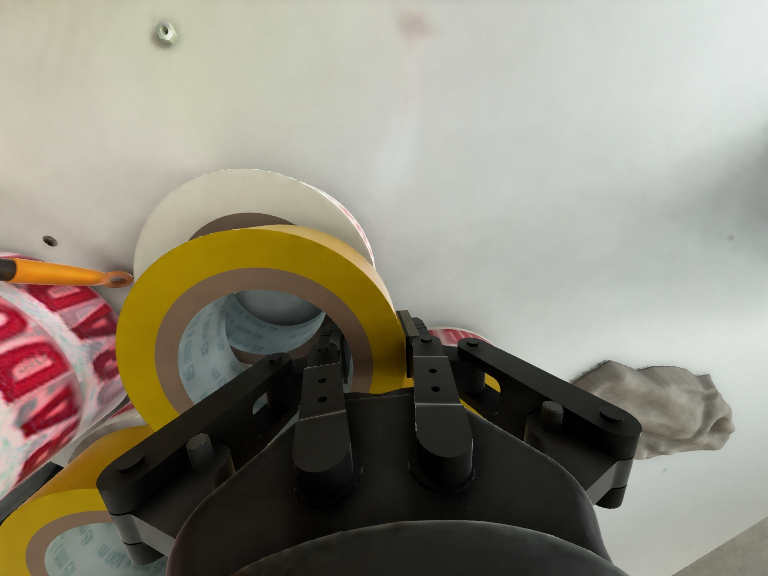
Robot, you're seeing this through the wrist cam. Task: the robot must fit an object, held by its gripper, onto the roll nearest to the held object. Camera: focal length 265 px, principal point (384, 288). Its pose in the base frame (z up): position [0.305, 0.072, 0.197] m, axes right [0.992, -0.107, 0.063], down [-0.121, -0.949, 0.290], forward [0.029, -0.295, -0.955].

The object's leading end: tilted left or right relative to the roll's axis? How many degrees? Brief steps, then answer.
Leading end at (291, 331)
20 mm back along its center line: (282, 347)
If it were straight, that would be at (281, 347)
The difference has a component of 0.6 px right
At about 1.88 px/mm, that's 0.6 / 1.88 = 0.3 mm
Its tail end leans asin(0.3 / 20) = 1° that way, so its leading end points left
=> 1 deg left
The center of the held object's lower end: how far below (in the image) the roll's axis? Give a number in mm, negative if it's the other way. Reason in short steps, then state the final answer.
Leading end at (291, 331), roll at (260, 296)
Gap along the axis ≈ 1.9 mm
Pushed straight on, it lands at (292, 330)
Its miss has a component of 35.0 px down in the image
Scale that way ≈ 1.54 px/mm
Offset = 35.0 / 1.54 = 22.7 mm
=> 22.7
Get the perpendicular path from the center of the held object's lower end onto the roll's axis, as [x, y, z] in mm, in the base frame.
[-13.9, 24.3, 0.0]
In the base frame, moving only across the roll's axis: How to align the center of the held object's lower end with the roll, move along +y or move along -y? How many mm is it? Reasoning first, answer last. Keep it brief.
Move right ≈ -16.4 mm, along [0.99, -0.11, 0.00]
Move down in the image ≈ -22.7 mm, along [-0.11, -0.99, 0.00]
y: -16.4 × -0.11 + -22.7 × -0.99 = 24.3 mm
=> 24.3 mm +y
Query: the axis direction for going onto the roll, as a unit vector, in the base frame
[0.00, 0.00, -1.00]
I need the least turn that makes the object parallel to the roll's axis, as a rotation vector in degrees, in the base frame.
[1, -1, 0]
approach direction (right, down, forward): [-0.06, -0.29, 0.96]
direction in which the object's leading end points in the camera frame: [-0.08, -0.27, 0.96]
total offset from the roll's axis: 28.0 mm
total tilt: 1 deg
